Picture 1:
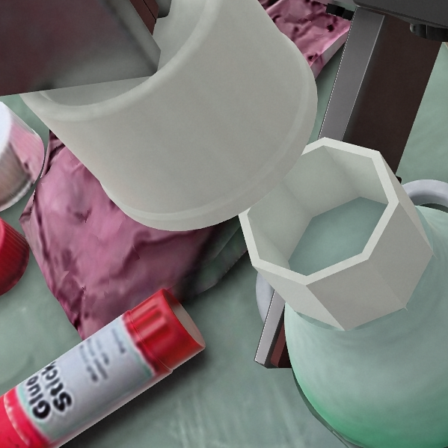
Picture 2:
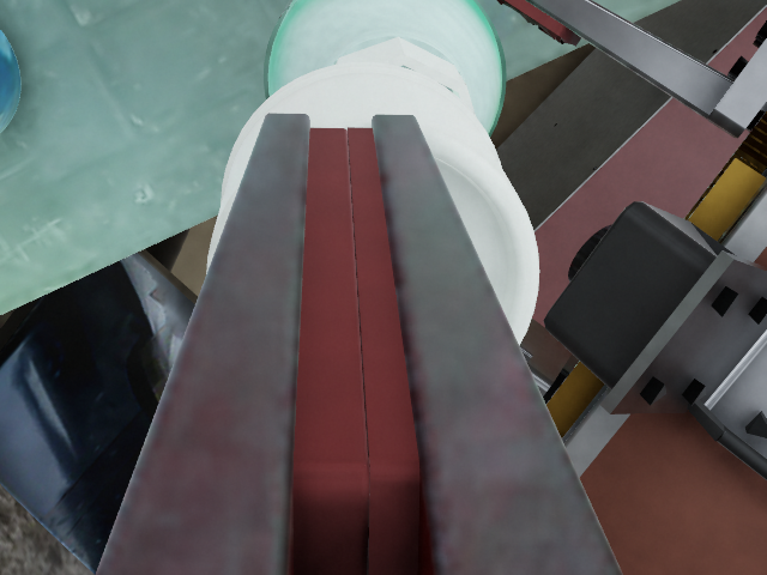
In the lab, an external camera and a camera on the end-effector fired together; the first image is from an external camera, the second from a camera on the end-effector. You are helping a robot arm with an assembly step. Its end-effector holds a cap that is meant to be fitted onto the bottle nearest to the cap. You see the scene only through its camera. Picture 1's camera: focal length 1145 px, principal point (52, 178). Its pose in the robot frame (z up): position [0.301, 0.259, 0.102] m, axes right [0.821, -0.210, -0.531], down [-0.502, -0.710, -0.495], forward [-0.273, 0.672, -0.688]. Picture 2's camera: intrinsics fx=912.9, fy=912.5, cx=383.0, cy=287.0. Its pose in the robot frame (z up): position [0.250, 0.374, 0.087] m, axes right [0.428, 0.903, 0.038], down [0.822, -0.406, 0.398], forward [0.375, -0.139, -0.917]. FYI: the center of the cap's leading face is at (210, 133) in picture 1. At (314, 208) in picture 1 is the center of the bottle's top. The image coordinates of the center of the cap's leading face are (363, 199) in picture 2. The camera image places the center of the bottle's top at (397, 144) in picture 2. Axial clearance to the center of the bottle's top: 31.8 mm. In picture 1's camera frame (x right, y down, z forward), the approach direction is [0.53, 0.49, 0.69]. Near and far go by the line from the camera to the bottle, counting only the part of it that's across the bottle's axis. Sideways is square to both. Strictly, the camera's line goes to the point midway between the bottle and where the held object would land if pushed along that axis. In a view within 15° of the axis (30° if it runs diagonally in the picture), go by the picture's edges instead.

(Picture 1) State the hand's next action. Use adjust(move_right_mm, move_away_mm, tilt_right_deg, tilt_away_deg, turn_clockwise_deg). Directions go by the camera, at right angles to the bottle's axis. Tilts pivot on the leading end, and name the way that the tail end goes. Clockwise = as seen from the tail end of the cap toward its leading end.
adjust(4.8, 3.4, 0, -1, 0)
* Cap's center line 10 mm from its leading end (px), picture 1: (175, 90)
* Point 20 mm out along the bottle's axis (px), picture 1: (262, 141)
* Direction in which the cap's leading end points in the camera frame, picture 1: [0.54, 0.51, 0.67]
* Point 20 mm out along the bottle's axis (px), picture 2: (406, 184)
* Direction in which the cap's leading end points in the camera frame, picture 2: [-0.06, -0.38, 0.92]
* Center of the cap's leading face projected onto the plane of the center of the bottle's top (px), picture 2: (359, 131)
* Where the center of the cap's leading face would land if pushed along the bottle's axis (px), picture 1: (301, 242)

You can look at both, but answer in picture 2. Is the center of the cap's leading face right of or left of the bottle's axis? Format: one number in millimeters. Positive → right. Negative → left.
-5.6

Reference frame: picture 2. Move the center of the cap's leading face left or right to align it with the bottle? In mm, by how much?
5.6 mm right
